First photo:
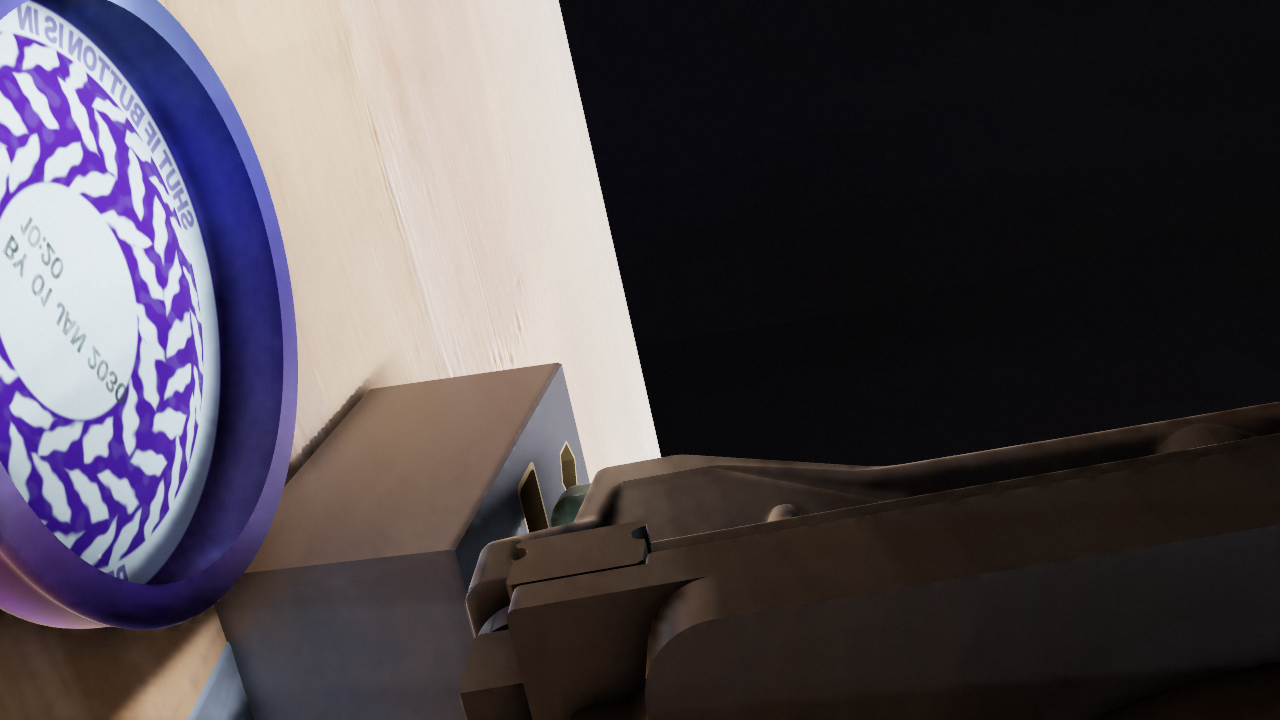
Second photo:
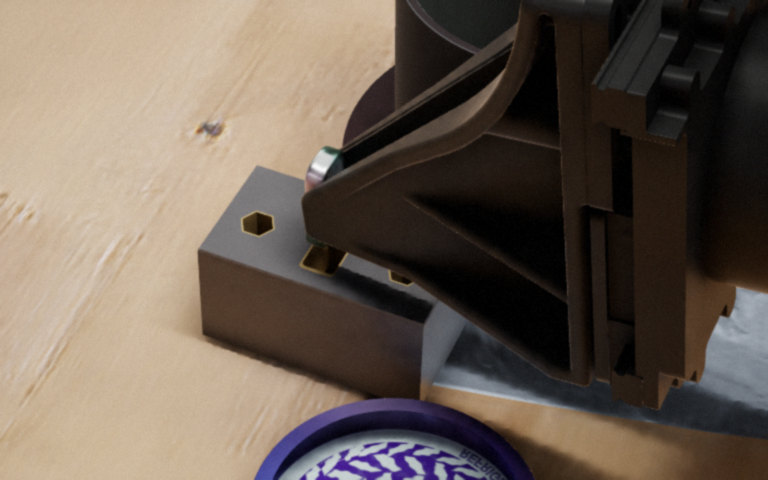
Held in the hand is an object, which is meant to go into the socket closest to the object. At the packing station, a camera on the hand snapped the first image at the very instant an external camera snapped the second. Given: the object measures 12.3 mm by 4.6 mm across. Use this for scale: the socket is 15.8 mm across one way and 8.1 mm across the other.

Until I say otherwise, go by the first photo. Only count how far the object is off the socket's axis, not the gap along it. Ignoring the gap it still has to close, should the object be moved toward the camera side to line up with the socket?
Yes
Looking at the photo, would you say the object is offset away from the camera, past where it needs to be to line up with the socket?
Yes
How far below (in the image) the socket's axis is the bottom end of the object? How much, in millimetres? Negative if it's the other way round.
1
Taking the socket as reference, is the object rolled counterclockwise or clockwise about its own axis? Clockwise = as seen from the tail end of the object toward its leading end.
Clockwise
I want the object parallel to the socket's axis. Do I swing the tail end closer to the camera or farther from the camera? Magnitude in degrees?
0°
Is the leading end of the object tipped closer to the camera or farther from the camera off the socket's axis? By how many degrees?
0°
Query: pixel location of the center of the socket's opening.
[539, 533]
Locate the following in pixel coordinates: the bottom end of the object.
[557, 535]
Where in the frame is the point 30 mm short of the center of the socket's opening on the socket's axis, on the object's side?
[764, 507]
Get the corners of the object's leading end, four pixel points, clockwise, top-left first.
[552, 492], [569, 562], [562, 578], [544, 507]
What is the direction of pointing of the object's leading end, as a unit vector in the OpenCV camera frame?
[-0.97, 0.15, 0.21]
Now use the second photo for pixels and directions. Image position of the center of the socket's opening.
[330, 247]
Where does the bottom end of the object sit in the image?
[325, 235]
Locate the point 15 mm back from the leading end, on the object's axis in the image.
[324, 190]
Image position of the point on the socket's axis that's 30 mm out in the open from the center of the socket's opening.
[331, 155]
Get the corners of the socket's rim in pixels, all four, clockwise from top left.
[329, 221], [359, 231], [332, 275], [301, 264]
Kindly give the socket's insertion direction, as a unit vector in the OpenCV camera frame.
[-0.02, 0.70, 0.72]
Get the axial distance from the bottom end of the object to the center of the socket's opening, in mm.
2
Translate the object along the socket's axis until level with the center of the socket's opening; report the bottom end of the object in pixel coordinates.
[325, 240]
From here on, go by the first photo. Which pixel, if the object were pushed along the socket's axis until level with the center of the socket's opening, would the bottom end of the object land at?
[546, 536]
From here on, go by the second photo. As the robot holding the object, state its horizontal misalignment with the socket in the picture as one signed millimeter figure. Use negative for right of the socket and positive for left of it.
+1 mm
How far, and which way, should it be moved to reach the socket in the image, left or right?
1 mm right
